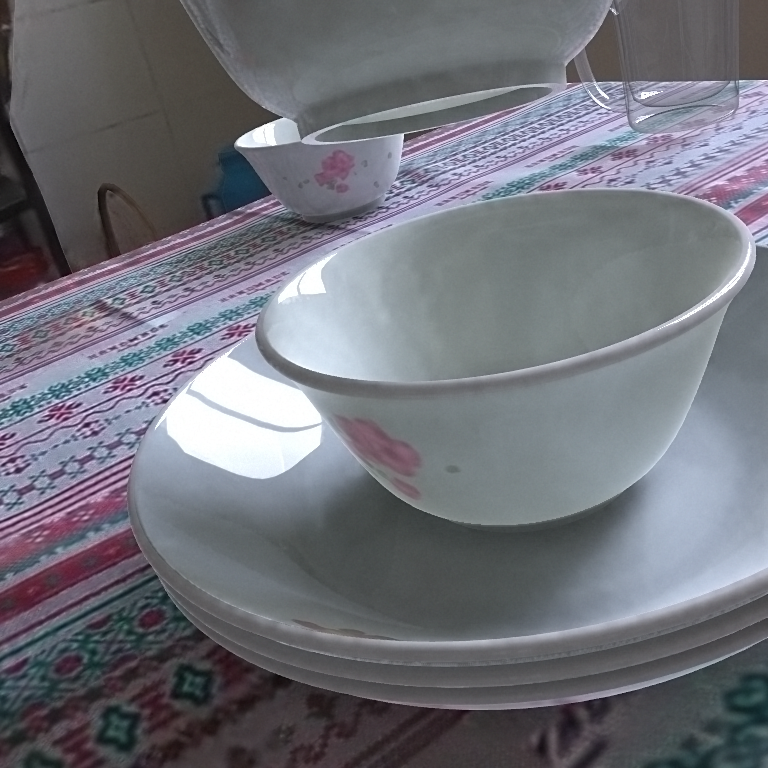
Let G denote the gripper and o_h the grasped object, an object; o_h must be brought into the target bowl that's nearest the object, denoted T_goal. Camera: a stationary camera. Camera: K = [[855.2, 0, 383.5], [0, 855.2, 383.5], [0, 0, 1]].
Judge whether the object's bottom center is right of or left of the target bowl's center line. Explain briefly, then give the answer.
Bottom at (432, 116), target bowl at (492, 268)
Gap along the axis ≈ 35.7 mm
Pushed straight in, it lands at (465, 280)
Its miss has a component of 28.2 px left
Scale that way ≈ 4.57 px/mm
Offset = 28.2 / 4.57 = 6.2 mm
=> Left
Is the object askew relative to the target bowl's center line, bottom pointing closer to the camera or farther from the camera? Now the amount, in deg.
Closer, 16 deg
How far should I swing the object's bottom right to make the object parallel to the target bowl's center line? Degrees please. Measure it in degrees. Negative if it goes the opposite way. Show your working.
Bottom at (432, 116)
20 mm back along its center line: (414, 12)
If it were straight, that would be at (410, 11)
The difference has a component of 2.7 px right
At about 5.21 px/mm, that's 2.7 / 5.21 = 0.5 mm
Its rear end leans asin(0.5 / 20) = 1° that way, so its bottom points left
=> 1
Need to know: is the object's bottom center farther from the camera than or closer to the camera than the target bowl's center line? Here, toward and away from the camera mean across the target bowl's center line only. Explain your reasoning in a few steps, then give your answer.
Bottom at (432, 116), target bowl at (492, 268)
Gap along the axis ≈ 35.7 mm
Pushed straight in, it lands at (465, 280)
Its miss has a component of 5.8 px closer to the camera
Scale that way ≈ 1.61 px/mm
Offset = 5.8 / 1.61 = 3.6 mm
=> Closer
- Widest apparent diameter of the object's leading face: 271 px
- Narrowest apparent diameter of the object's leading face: 28 px
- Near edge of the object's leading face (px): (427, 101)
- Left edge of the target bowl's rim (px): (272, 314)
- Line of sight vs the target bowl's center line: 70 deg
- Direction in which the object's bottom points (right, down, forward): [0.19, 0.96, 0.19]
